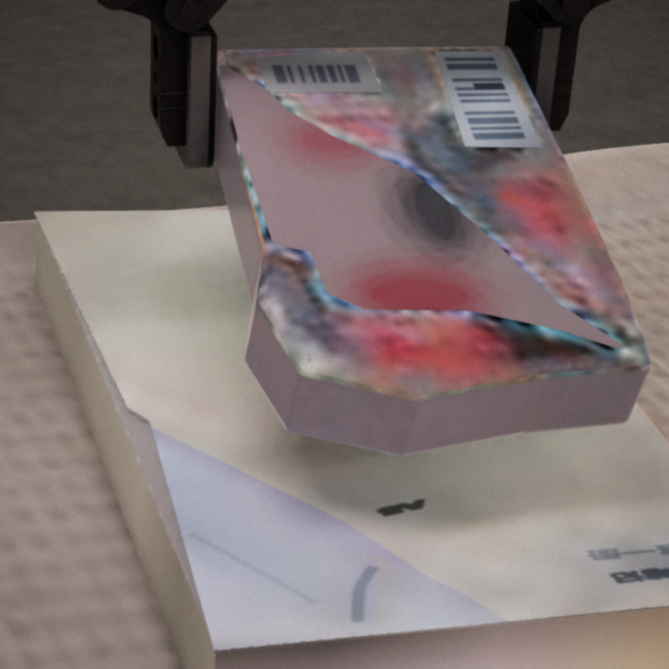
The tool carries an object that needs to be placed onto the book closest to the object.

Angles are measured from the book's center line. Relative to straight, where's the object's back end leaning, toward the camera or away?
It's leaning toward the camera.
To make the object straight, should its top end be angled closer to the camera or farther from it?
It should be angled farther from the camera.
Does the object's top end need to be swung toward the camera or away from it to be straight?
The top end needs to be swung away from the camera.
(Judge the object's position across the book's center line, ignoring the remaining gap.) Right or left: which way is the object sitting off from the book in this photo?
right
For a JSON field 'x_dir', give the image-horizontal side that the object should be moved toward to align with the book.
left
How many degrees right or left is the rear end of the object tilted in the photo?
5° right.
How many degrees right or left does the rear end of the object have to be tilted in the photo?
5° left.
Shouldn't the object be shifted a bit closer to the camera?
No
